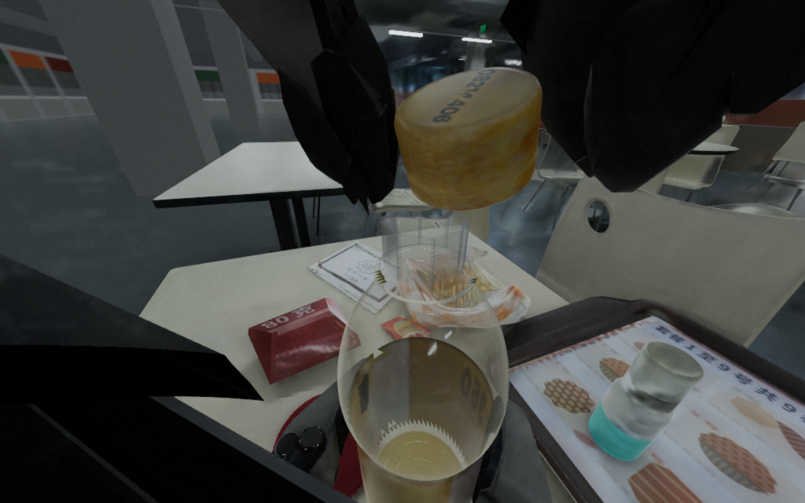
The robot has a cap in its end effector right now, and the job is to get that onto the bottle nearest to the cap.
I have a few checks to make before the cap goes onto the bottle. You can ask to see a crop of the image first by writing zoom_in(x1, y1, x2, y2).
zoom_in(300, 50, 560, 310)
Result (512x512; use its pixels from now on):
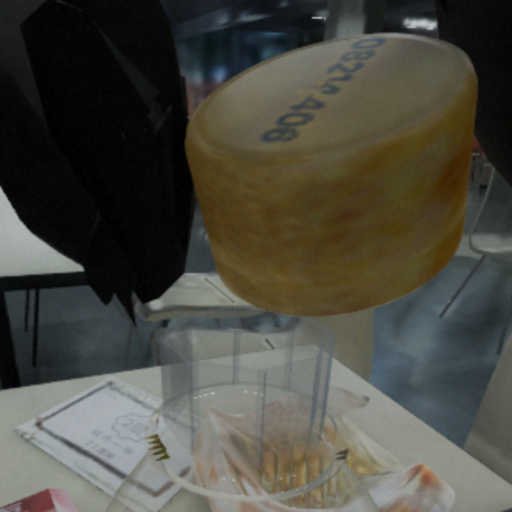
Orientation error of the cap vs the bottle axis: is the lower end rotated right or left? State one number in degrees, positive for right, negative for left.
11
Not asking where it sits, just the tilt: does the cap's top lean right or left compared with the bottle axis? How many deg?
left, 11°
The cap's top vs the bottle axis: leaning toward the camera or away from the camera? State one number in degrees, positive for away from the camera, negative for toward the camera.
-22
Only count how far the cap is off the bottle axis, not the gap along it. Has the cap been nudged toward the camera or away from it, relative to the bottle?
Away from it
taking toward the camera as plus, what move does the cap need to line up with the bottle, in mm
+2.0 mm
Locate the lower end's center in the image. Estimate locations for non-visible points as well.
(331, 237)
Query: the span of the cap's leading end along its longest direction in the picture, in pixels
250 px
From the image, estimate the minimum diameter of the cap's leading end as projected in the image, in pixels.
141 px
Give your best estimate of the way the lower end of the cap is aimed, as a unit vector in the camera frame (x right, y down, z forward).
[0.26, 0.63, 0.73]
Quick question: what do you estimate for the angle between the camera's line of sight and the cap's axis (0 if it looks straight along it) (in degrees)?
56°
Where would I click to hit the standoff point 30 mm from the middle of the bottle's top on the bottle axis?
(259, 71)
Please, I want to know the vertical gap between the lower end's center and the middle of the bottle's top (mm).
12.6 mm
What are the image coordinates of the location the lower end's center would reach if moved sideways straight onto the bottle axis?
(252, 238)
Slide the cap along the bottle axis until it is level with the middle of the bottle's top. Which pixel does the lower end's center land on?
(320, 332)
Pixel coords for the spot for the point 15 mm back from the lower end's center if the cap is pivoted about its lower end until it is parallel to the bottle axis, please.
(347, 96)
